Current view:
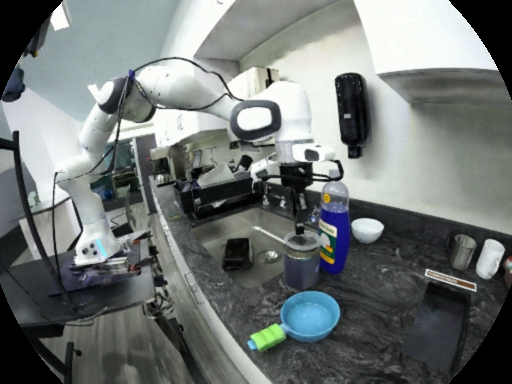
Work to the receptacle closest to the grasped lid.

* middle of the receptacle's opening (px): (301, 247)
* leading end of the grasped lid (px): (302, 244)
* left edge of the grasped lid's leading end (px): (286, 244)
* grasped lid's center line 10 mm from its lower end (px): (302, 241)
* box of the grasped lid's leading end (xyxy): [286, 237, 318, 253]
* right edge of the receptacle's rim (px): (319, 247)
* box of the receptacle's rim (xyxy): [284, 238, 319, 257]
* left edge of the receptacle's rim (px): (284, 247)
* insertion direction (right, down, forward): [0.11, 0.96, 0.26]
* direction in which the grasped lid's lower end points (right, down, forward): [0.05, 0.97, 0.24]

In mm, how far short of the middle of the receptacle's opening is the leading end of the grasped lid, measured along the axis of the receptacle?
Hard to tell at this size: roughly 0 to 37 mm. A closer look would help.
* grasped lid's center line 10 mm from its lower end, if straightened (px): (302, 241)
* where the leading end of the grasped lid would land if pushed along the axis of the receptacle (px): (302, 246)

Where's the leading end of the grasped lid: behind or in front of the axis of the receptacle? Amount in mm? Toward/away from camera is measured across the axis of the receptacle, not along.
Hard to tell from this view: somewhere between 5.0 mm in front and 13.0 mm behind. I'd look again from closer, or from another side.

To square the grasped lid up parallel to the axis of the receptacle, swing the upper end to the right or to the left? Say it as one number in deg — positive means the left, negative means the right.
3

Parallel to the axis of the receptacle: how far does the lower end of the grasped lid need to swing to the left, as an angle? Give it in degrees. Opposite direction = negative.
-3
